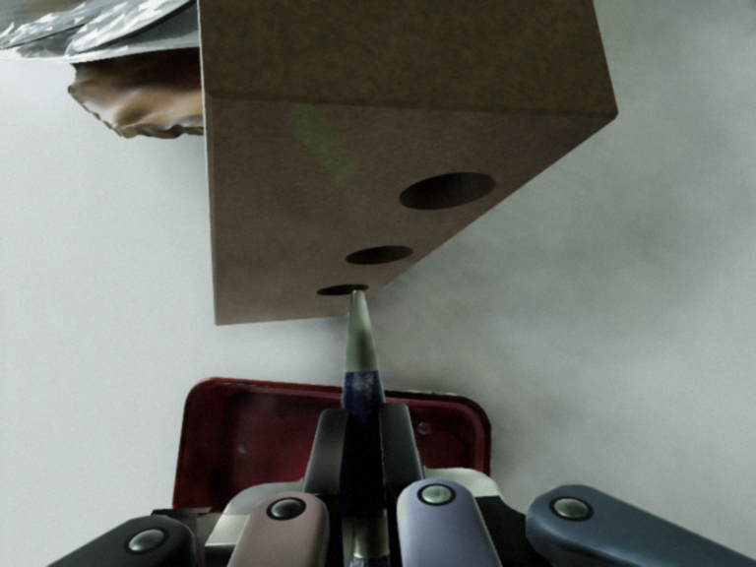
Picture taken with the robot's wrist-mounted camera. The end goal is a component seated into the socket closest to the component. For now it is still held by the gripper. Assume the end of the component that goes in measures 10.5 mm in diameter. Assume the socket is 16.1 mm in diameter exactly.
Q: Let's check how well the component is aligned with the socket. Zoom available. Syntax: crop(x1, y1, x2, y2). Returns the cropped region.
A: crop(250, 170, 510, 430)
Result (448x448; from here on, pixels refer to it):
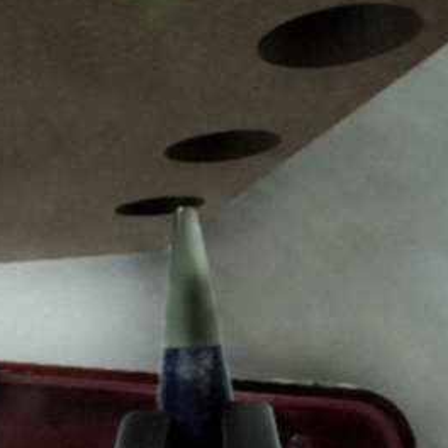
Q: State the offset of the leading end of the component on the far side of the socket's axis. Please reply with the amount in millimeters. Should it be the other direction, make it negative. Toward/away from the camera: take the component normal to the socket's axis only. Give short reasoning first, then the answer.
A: Leading end at [185, 207], socket at [223, 147]
Gap along the axis ≈ 6.8 mm
Pushed straight in, it lands at [179, 160]
Its miss has a component of 7.8 px to the far side
Scale that way ≈ 1.75 px/mm
Offset = 7.8 / 1.75 = 4.5 mm
=> 4.5
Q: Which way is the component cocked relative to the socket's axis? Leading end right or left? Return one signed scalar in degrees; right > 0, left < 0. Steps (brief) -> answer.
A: Leading end at [185, 207]
20 mm back along its center line: [192, 353]
If it were straight, that would be at [201, 352]
The difference has a component of 9.5 px left
At about 7.37 px/mm, that's 9.5 / 7.37 = 1.3 mm
Its rear end leans asin(1.3 / 20) = 4° that way, so its leading end points right
=> 4
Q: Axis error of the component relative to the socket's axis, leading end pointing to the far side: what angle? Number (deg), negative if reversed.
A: -5
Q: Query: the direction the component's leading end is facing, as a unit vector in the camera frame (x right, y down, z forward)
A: [-0.06, -0.99, 0.12]
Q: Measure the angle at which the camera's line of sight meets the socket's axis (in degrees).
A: 76°
